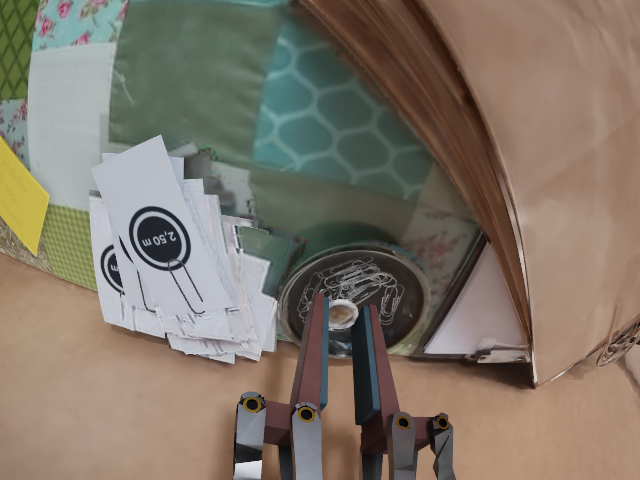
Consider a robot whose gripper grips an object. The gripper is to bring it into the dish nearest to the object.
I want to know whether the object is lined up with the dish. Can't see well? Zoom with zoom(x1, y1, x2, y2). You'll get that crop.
zoom(180, 90, 480, 390)
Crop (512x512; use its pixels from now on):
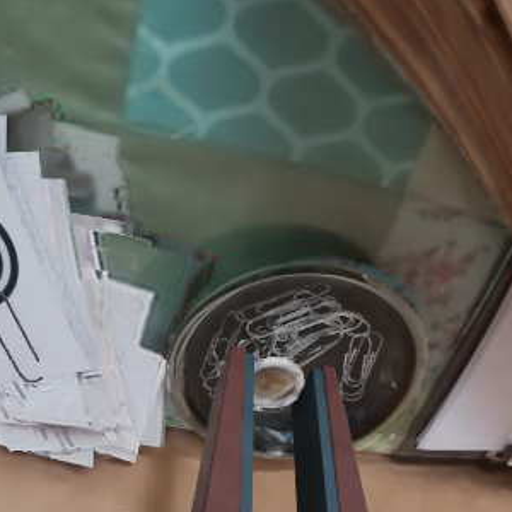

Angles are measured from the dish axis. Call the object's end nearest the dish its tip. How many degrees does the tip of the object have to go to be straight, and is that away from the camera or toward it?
4.1°, toward the camera

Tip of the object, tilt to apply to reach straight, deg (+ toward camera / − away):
4.1°

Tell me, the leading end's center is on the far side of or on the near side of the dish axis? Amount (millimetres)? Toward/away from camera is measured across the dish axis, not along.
near side, 10.0 mm

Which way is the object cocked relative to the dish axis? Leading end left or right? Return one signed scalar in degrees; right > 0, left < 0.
0.4
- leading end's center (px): [272, 381]
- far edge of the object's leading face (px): [275, 404]
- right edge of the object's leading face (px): [304, 377]
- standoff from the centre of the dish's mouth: 8.3 mm
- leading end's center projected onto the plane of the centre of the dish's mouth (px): [271, 364]
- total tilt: 4.1°
